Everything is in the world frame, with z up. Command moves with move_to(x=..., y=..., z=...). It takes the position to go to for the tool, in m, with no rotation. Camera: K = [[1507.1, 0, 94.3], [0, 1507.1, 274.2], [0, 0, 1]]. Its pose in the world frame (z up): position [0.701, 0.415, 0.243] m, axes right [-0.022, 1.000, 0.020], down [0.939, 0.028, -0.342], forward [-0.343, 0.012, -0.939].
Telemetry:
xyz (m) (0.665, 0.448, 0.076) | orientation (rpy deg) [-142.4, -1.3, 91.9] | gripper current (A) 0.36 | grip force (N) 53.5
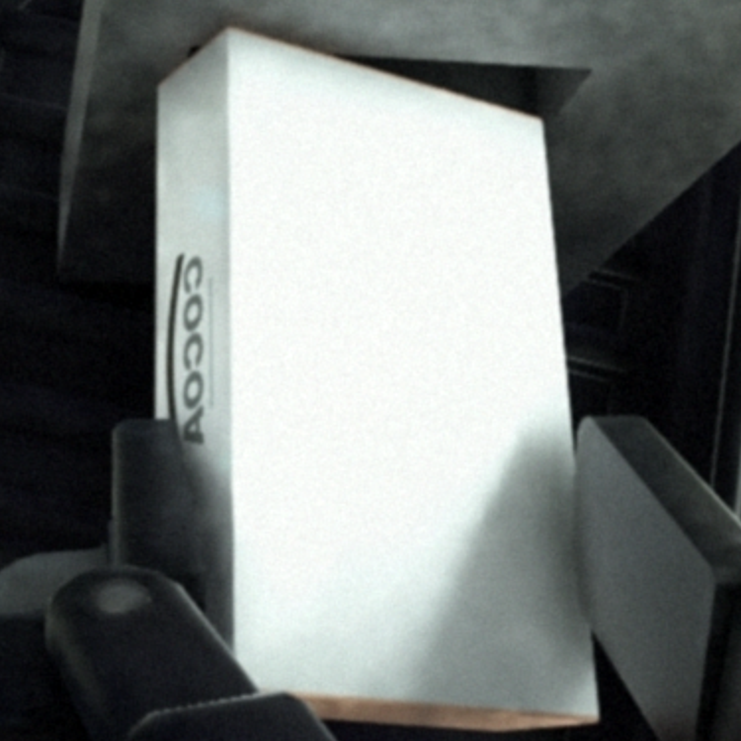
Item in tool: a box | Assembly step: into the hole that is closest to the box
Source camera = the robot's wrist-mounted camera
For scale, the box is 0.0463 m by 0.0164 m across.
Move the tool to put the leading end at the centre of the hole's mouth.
move_to(x=0.664, y=0.451, z=0.077)
